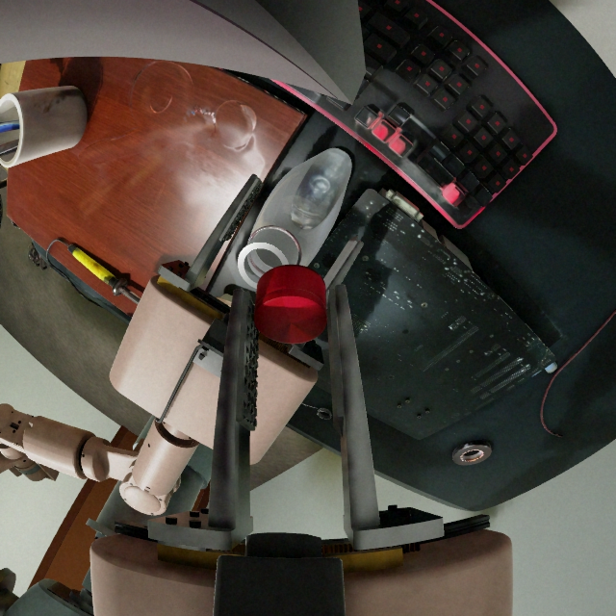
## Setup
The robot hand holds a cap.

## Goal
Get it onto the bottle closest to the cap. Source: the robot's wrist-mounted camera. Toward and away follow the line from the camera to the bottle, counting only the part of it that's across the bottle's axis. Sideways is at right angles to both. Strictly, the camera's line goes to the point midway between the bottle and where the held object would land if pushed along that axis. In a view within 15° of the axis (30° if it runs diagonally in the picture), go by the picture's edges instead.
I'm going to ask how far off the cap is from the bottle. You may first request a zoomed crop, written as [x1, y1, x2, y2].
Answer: [210, 180, 380, 350]
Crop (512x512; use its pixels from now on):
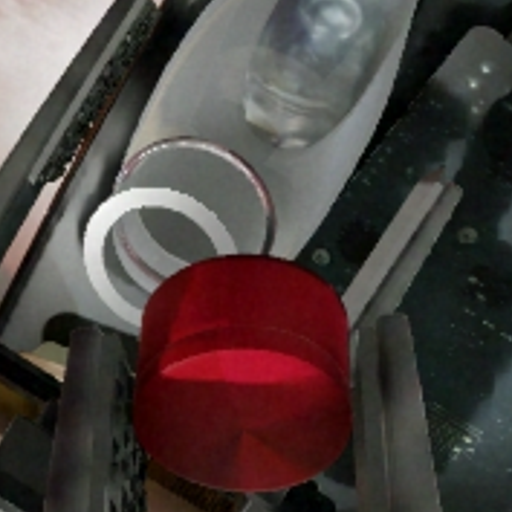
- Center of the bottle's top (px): (160, 263)
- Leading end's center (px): (246, 334)
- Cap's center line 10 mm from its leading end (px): (244, 385)
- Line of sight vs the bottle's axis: 32.3°
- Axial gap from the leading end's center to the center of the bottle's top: 0.8 cm
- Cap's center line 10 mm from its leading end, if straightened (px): (229, 370)
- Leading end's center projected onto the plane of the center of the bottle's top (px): (258, 308)
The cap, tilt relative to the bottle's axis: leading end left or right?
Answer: Left
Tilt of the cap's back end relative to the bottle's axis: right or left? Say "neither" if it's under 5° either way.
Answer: Right
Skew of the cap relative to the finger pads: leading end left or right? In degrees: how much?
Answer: 0.6° right
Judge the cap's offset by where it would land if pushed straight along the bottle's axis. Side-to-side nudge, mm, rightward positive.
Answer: -16 mm
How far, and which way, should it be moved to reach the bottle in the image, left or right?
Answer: 16 mm left
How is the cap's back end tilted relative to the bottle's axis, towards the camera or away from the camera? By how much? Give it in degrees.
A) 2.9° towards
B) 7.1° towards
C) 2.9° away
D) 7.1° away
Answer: D
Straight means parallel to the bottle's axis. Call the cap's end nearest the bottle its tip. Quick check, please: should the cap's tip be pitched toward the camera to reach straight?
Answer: No
